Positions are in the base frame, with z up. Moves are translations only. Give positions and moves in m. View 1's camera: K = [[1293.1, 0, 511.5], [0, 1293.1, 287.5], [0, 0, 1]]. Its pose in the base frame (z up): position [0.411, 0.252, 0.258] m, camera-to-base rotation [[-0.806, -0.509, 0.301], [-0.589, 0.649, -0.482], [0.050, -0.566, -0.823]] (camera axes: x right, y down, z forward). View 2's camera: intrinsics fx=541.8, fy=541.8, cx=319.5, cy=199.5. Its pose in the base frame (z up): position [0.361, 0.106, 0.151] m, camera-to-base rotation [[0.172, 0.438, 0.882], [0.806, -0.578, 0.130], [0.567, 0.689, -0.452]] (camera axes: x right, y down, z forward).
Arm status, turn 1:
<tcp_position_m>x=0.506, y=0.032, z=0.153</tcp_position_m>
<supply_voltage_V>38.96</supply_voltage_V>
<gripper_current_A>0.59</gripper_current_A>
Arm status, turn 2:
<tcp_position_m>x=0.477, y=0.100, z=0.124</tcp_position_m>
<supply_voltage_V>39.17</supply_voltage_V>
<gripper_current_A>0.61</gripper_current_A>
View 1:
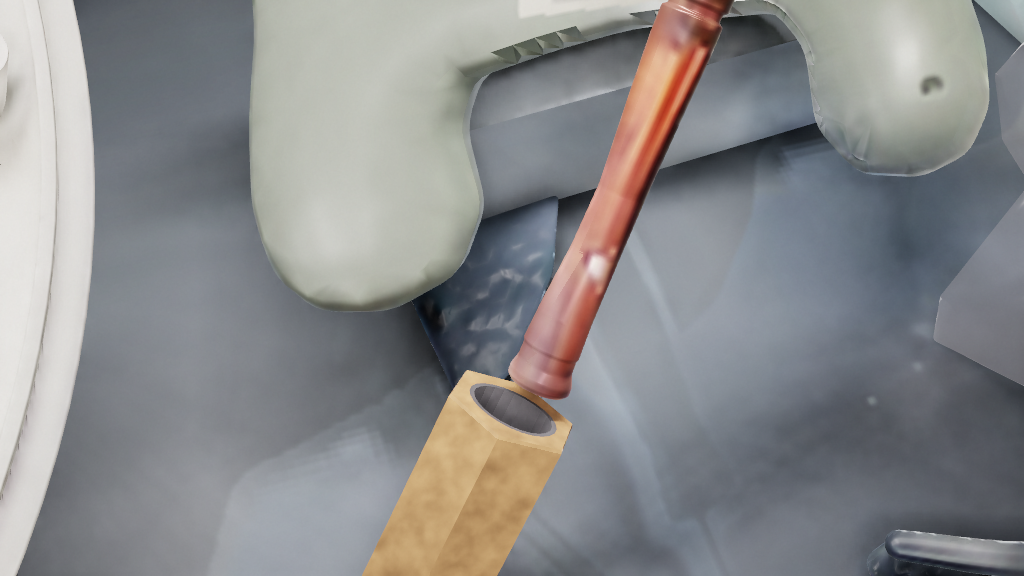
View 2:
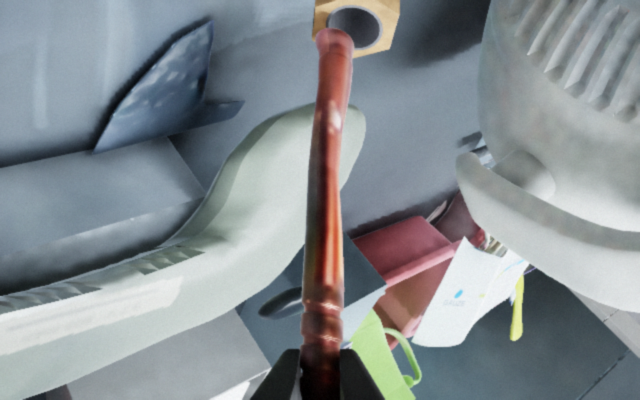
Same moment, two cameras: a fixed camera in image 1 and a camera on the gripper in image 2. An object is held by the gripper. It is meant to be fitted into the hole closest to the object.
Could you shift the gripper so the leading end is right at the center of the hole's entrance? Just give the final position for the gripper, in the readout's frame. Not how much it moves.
x=0.478, y=0.106, z=0.124

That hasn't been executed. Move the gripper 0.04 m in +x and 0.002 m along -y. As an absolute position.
x=0.517, y=0.098, z=0.124

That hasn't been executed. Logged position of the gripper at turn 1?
x=0.506, y=0.032, z=0.153
